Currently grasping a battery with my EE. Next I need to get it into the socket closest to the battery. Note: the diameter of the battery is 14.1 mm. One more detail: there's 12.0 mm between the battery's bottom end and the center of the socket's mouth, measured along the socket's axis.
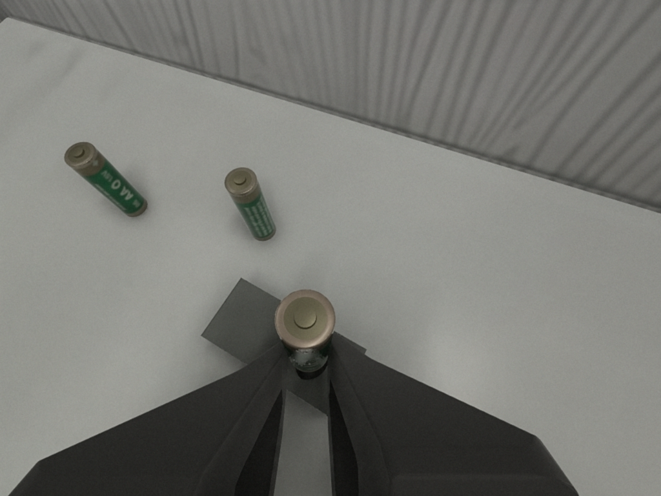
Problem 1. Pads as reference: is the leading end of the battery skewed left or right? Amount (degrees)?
0°

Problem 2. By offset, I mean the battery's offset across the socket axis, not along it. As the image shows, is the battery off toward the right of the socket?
Yes

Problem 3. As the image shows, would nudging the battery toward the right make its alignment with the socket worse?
Yes

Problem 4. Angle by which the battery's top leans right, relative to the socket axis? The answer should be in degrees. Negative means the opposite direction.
+4

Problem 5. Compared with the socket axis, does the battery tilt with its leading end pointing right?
No

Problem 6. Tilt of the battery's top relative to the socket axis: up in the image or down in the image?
Up

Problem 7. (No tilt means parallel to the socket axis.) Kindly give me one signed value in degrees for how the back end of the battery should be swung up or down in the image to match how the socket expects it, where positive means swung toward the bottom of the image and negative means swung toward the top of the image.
+2°

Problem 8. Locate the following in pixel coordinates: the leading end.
[308, 351]

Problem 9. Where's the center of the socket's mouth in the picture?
[307, 356]

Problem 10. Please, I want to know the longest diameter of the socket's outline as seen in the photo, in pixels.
46

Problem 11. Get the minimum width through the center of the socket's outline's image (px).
44

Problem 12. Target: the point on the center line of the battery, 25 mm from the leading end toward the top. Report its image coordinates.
[307, 337]

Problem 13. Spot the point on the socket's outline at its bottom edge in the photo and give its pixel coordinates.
[306, 379]

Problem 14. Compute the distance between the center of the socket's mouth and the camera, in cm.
14.5 cm

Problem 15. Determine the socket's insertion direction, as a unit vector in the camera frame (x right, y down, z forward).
[0.04, 0.40, 0.92]

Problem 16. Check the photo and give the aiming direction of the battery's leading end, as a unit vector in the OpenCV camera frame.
[-0.04, 0.42, 0.91]

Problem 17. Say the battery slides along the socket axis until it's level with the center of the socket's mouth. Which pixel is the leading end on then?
[311, 355]
